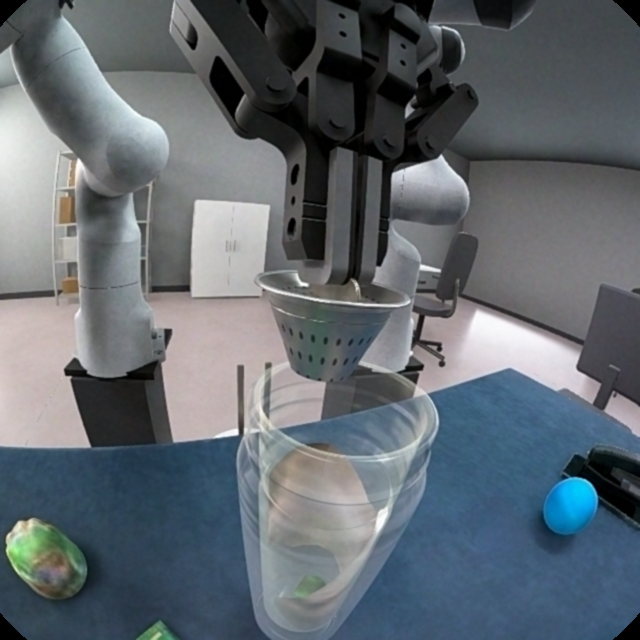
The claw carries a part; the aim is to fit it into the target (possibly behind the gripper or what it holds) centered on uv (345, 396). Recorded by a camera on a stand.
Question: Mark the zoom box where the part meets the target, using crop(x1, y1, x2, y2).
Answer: crop(200, 200, 520, 520)
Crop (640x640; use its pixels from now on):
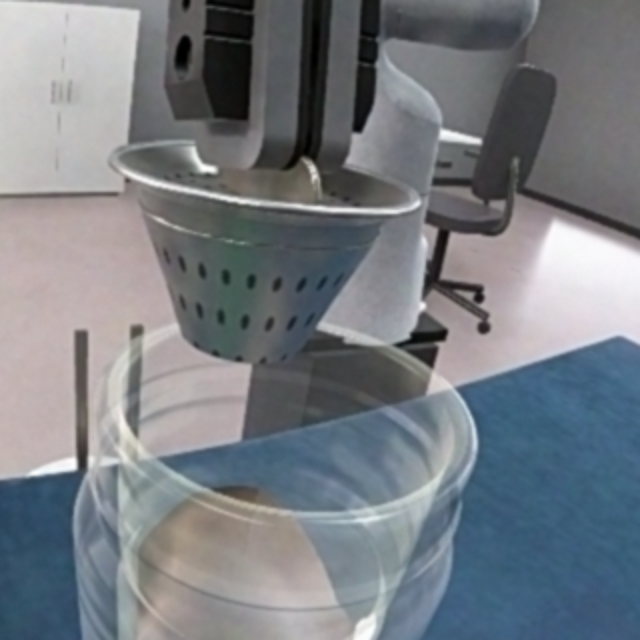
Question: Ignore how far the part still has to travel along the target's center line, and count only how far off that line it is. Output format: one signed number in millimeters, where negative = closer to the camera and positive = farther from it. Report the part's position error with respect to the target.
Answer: 12.9
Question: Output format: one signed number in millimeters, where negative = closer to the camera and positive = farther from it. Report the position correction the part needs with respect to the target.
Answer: -12.9
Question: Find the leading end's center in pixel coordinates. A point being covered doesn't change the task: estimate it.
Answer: (241, 333)
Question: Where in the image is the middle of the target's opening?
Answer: (291, 392)
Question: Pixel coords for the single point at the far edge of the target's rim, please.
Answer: (296, 321)
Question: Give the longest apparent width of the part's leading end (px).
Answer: 130 px
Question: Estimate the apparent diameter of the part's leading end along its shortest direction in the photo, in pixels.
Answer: 56 px
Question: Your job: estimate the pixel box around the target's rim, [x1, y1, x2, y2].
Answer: [118, 318, 458, 508]
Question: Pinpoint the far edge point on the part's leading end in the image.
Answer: (248, 309)
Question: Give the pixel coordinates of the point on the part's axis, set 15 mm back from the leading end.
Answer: (254, 246)
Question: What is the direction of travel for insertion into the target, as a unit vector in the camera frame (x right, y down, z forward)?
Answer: [-0.12, 0.95, 0.30]
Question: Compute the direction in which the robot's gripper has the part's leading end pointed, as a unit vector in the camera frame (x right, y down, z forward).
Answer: [-0.13, 0.95, 0.28]
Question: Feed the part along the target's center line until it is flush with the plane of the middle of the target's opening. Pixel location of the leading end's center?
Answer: (240, 343)
